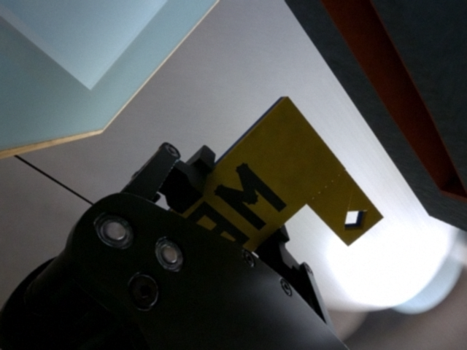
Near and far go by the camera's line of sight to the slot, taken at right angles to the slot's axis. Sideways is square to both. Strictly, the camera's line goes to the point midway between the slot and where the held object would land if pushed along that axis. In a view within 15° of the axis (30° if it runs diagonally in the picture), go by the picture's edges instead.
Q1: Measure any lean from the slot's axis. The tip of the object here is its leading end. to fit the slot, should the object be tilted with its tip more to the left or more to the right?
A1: left
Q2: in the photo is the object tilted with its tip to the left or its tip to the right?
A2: right
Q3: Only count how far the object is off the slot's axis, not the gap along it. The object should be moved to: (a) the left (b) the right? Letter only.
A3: b
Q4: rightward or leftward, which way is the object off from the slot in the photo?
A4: leftward
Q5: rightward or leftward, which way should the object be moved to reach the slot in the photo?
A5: rightward
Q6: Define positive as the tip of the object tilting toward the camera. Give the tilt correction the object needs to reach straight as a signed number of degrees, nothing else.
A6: -3
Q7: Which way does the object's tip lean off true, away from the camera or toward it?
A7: Toward
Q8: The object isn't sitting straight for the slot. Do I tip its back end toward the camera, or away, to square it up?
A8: Toward
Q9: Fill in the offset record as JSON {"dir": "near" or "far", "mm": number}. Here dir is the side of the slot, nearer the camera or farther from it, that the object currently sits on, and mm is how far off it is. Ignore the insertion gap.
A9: {"dir": "far", "mm": 35}
